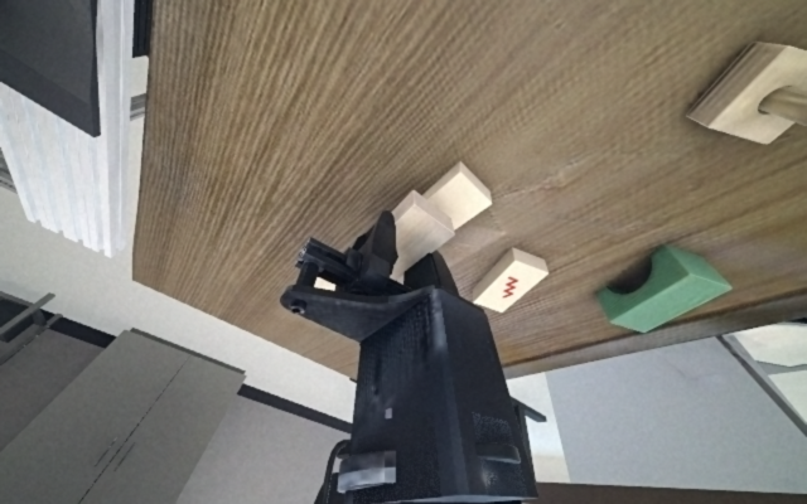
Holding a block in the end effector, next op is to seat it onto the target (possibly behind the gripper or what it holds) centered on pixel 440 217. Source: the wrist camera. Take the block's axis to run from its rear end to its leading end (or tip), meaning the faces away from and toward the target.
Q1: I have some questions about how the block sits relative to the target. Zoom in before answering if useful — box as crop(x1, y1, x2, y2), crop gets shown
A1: crop(270, 130, 530, 390)
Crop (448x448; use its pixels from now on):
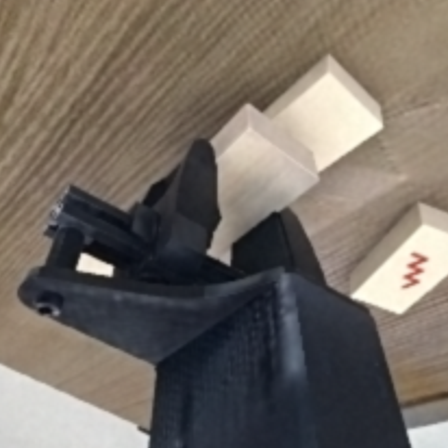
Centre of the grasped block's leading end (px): (222, 182)
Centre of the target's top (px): (293, 150)
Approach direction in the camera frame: [0.15, -0.69, 0.71]
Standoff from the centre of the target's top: 21 mm
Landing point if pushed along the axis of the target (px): (231, 147)
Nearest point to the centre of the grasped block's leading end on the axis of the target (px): (290, 185)
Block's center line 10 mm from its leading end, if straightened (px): (218, 200)
